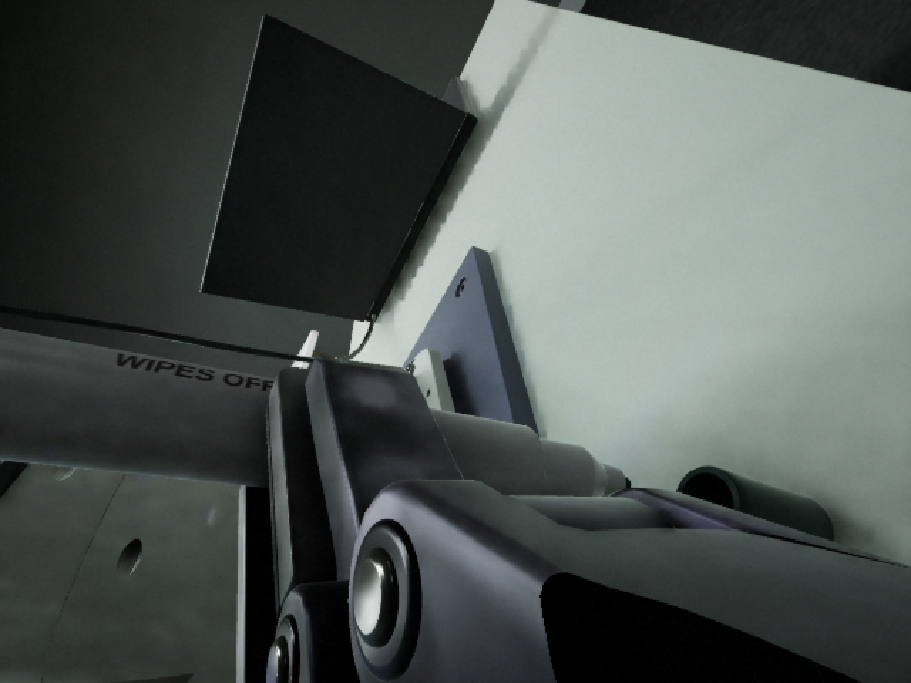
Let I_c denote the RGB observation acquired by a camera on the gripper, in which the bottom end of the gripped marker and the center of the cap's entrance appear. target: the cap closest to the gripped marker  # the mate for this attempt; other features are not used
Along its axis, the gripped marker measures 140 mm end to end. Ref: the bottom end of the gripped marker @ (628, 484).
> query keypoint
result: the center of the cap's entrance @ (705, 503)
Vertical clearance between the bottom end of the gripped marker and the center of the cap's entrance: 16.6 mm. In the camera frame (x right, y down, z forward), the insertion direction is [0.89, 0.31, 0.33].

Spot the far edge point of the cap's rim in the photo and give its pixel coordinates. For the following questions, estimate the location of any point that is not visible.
(680, 496)
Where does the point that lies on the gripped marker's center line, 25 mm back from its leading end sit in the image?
(538, 471)
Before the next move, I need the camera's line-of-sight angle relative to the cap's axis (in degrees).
40
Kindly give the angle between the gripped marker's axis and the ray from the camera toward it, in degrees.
44
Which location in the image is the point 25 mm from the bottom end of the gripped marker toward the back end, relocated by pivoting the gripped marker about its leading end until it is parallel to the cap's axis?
(537, 460)
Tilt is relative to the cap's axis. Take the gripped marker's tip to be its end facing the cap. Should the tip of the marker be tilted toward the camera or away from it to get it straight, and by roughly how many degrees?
Toward the camera, 3°
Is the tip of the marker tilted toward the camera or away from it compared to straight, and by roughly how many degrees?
Away from the camera, 3°
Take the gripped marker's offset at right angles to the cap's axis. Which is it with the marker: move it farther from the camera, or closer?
Move it closer to the camera, 6.7 mm.
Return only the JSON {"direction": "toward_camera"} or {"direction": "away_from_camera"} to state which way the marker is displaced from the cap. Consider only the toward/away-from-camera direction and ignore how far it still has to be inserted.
{"direction": "away_from_camera"}
